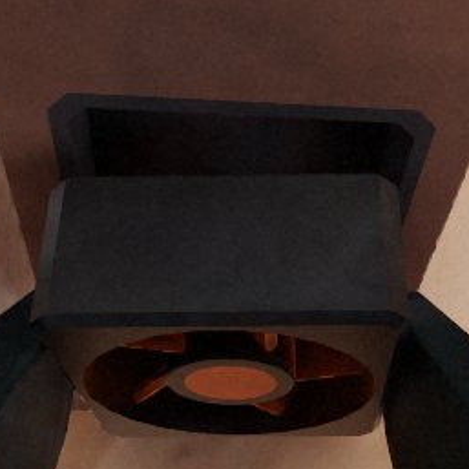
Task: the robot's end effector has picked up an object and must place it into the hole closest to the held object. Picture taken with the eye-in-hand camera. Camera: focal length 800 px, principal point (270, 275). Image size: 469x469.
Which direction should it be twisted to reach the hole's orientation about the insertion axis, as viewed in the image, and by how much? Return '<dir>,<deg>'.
clockwise,6
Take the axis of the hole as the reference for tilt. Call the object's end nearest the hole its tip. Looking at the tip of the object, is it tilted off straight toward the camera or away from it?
Toward
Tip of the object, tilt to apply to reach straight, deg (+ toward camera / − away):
-7°
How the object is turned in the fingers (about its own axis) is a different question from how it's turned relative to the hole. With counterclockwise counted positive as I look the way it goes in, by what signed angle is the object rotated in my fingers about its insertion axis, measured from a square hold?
7°
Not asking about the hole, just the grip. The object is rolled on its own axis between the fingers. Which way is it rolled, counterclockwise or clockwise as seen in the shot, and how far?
Counterclockwise, 7°
